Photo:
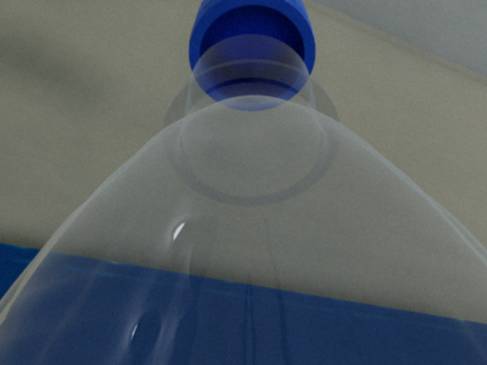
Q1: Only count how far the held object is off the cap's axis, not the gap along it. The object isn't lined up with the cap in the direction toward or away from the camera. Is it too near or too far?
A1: Too near

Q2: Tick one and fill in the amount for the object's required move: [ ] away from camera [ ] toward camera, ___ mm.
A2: Away from camera, 3.4 mm
